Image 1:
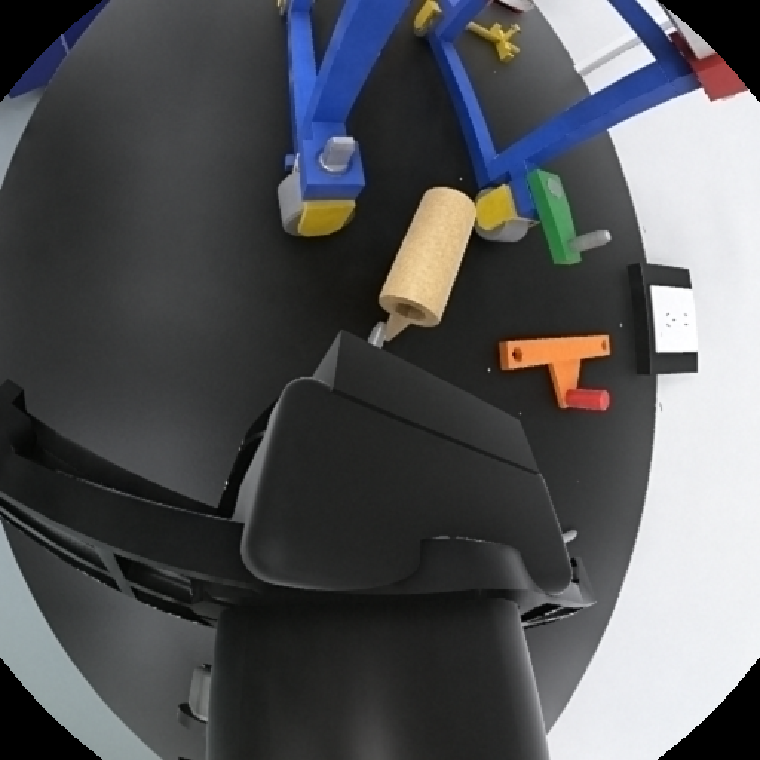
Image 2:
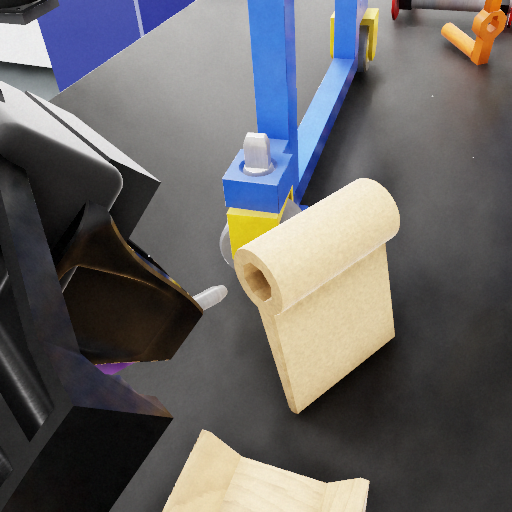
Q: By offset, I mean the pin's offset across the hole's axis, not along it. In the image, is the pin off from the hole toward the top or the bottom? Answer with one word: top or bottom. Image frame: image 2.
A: top
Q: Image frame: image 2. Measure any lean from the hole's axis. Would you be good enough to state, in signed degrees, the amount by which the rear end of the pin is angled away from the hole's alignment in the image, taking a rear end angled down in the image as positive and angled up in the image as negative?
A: -4°
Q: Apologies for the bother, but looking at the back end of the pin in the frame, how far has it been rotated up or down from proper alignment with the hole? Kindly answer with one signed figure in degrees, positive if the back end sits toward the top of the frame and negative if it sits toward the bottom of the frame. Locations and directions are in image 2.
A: +4°
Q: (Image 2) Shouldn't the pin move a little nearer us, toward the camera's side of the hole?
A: Yes
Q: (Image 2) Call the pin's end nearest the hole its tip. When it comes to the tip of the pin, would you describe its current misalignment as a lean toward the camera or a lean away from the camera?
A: Away
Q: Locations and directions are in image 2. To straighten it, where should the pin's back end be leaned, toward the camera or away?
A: It should be leaned away from the camera.
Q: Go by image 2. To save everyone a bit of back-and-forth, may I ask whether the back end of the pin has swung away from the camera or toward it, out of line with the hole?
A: Toward
